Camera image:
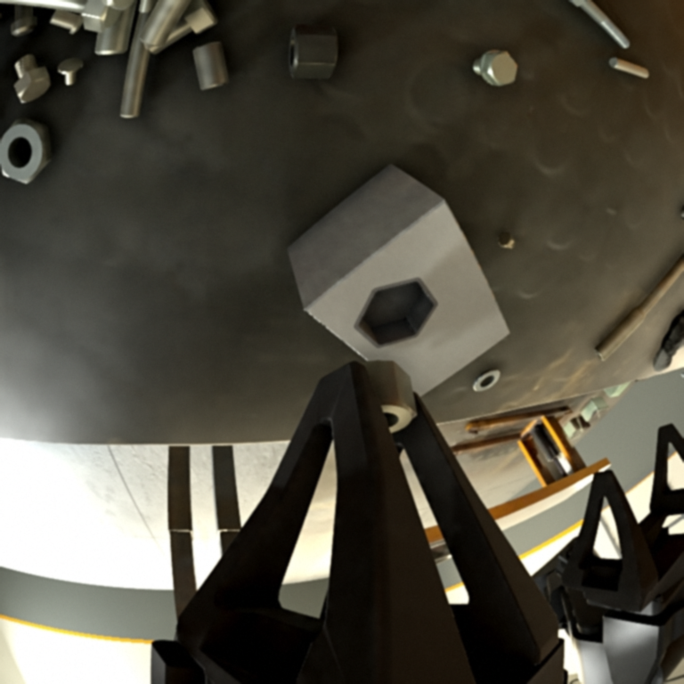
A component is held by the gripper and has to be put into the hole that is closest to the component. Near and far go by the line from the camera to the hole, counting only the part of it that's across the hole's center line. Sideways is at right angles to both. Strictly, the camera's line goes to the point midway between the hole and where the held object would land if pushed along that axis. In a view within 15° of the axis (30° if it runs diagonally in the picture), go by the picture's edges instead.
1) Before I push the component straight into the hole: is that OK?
Not yet. Tilt the component's rear end 14° right, pivoting on its leading end. Shift the component 13.1 mm right and 10.9 mm toward the camera. Then push it straight in.
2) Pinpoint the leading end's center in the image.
(374, 378)
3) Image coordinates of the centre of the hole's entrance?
(397, 314)
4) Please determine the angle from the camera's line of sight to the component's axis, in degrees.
56
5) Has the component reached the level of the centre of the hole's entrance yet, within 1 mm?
No
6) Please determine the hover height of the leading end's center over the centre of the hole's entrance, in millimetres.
7.0
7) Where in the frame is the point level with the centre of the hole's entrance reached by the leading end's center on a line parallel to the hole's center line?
(366, 360)
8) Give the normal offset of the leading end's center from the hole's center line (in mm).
17.1
